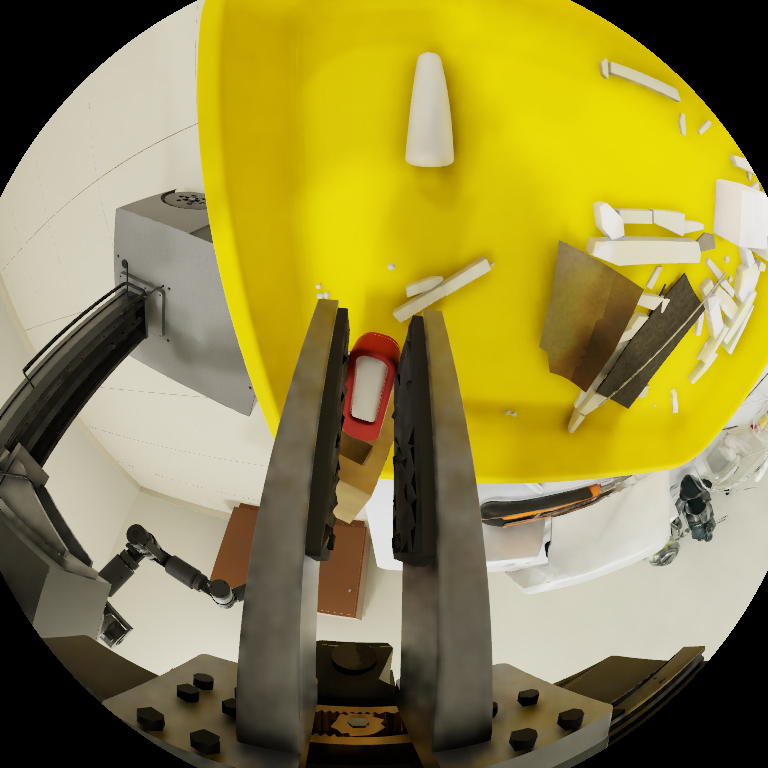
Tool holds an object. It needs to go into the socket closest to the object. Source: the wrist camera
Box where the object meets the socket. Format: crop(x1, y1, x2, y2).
crop(250, 300, 470, 520)
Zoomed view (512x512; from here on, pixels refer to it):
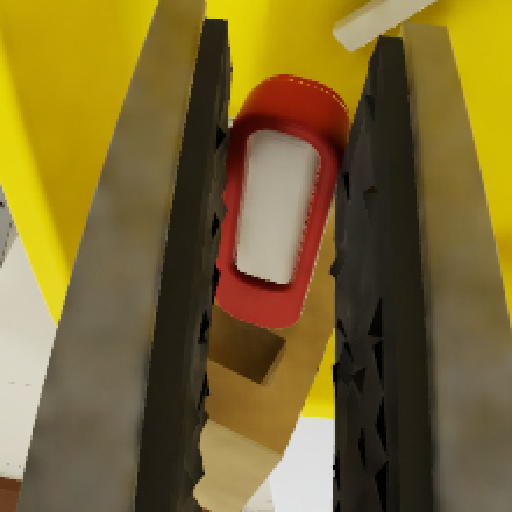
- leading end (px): [259, 304]
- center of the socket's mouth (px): [237, 343]
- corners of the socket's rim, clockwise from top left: [207, 300], [289, 341], [268, 389], [181, 344]
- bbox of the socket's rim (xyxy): [181, 300, 289, 389]
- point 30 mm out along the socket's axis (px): [298, 217]
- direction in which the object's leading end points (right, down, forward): [-0.16, 0.65, 0.74]
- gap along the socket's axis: 13.6 mm
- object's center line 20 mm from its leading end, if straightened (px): [307, 209]
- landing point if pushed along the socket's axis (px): [235, 353]

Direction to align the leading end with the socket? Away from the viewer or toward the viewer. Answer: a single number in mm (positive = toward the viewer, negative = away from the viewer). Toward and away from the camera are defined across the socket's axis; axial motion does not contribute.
-1.9

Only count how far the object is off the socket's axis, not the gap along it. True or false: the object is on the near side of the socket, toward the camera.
True

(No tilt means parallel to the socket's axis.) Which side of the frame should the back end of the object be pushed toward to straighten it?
Right

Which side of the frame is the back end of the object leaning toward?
Left

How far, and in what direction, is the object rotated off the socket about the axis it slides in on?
6 degrees counterclockwise

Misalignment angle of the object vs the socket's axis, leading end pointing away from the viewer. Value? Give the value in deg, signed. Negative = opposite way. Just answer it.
8

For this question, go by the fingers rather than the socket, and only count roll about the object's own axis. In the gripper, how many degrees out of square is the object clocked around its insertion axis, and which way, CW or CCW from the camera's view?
14° CW

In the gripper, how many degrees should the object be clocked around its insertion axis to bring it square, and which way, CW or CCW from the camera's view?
14° CCW
